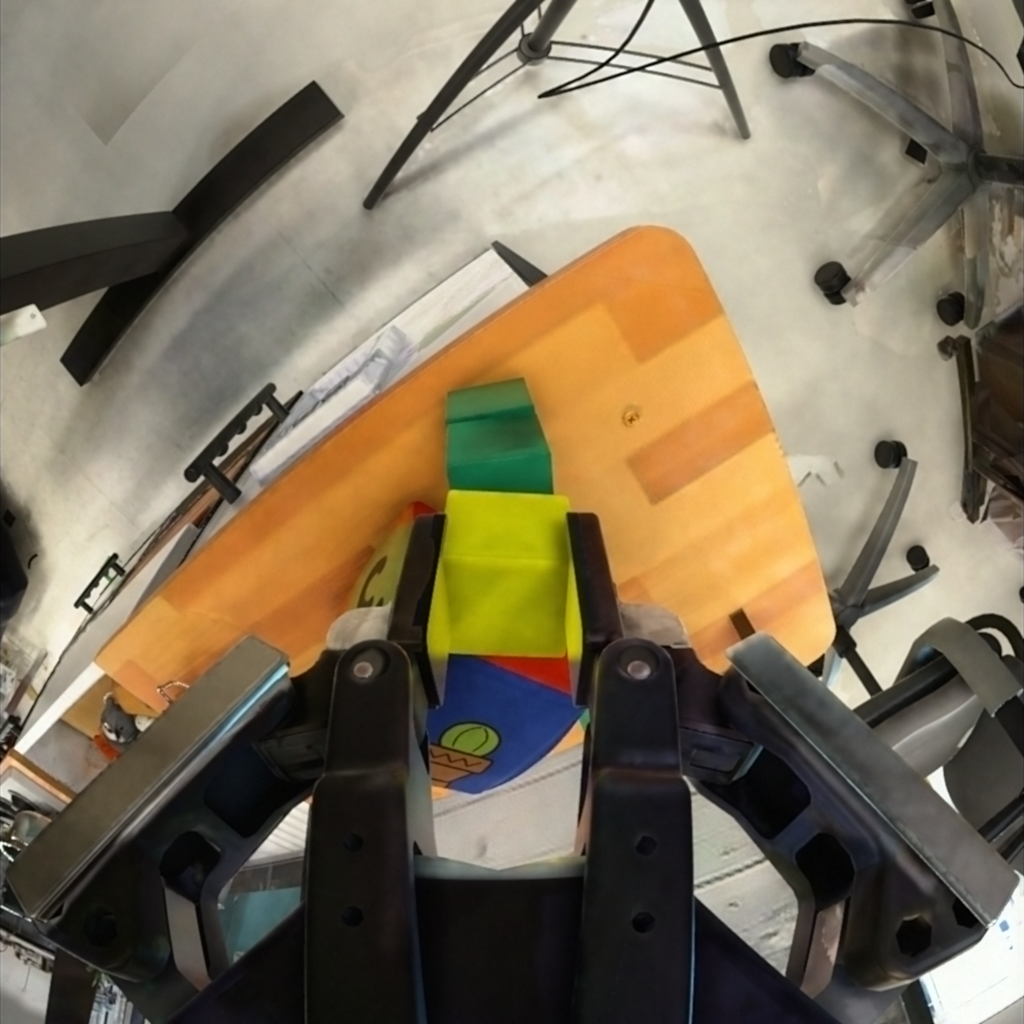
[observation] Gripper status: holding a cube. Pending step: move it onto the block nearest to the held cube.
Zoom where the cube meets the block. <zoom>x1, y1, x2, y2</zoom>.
<zoom>410, 410, 660, 660</zoom>
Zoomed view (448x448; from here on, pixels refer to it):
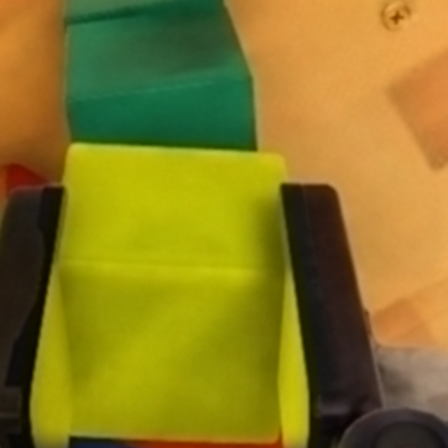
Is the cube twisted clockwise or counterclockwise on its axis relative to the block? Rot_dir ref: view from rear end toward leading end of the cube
clockwise
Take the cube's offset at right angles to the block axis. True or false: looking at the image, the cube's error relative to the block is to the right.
False
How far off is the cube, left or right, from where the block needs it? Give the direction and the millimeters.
0.8 mm left
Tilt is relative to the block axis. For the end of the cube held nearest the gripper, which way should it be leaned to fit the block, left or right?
right
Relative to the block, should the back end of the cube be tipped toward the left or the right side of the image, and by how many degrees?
Toward the right side, 5 degrees
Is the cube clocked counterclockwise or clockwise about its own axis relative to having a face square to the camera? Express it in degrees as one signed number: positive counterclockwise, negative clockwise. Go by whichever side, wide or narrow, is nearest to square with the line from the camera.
-2
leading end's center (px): [172, 232]
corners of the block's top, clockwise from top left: [62, 99], [254, 75], [263, 231], [90, 253]
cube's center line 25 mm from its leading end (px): [170, 353]
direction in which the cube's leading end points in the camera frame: [0.00, -0.55, 0.84]
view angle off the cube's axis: 36°
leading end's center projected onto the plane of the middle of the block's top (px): [163, 166]
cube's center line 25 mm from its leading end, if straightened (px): [189, 351]
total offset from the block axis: 0.9 mm
